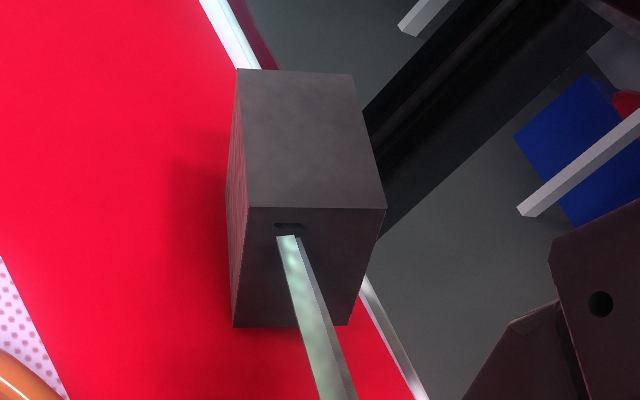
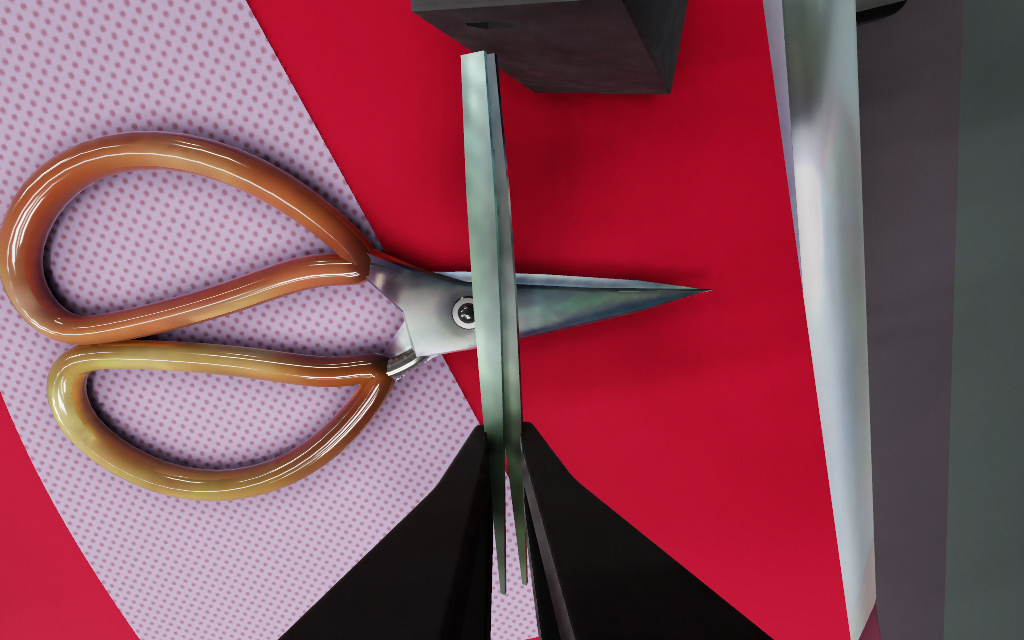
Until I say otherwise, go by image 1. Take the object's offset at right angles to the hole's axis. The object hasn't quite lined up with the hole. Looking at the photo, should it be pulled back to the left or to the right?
It should be pulled back to the right.

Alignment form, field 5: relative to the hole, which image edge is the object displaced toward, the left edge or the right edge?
Left edge

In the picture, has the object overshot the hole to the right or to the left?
It has overshot to the left.

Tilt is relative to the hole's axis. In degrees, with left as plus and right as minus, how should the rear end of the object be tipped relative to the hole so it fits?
+8°

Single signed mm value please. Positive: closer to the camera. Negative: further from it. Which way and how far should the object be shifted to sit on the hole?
-1.7

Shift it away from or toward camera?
Away

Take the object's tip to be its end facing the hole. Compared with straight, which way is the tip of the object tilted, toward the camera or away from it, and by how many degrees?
Toward the camera, 5°
